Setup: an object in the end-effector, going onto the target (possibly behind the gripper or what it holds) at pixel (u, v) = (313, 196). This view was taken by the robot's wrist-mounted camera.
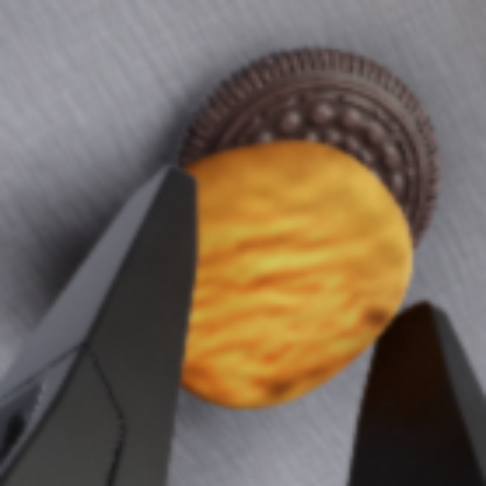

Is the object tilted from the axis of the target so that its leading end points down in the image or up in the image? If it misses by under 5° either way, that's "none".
Up
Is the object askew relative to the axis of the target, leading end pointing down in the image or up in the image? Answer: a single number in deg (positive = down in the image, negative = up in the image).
-7
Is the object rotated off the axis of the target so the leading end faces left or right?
Left
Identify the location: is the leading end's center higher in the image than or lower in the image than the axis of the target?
Lower
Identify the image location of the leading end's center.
[261, 272]
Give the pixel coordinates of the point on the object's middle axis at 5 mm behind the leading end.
[271, 290]
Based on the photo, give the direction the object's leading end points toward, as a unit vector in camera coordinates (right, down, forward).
[-0.26, -0.36, 0.90]
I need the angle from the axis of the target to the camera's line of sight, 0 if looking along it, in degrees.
25°
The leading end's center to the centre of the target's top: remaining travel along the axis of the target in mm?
5.0 mm
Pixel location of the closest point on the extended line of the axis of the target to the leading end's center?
[323, 206]
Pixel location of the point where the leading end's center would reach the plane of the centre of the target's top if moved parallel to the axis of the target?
[254, 259]
